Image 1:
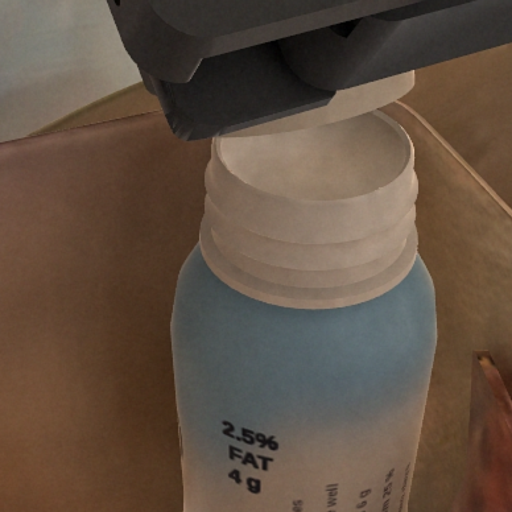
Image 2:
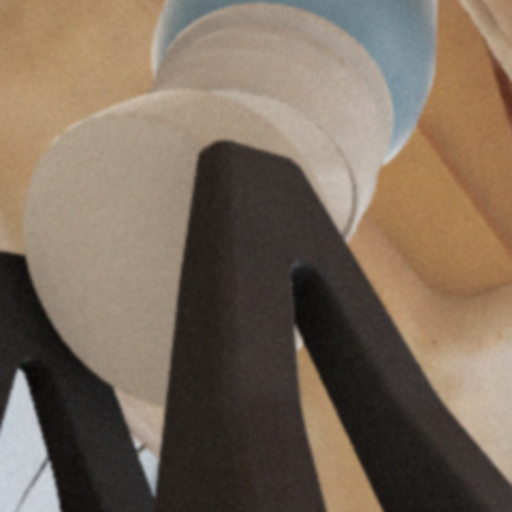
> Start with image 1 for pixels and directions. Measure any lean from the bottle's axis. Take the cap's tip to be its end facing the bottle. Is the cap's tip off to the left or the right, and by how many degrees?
The right, 13°

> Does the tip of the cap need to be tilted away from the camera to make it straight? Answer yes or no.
yes

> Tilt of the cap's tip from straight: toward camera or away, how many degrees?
Toward, 18°

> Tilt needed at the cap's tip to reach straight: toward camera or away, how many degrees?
Away, 18°

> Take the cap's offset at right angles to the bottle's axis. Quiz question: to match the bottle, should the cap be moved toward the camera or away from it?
Away from it

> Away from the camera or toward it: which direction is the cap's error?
Toward the camera.

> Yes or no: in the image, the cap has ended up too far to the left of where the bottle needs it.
Yes

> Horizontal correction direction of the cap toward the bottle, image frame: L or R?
R

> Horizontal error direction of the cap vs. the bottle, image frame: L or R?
L
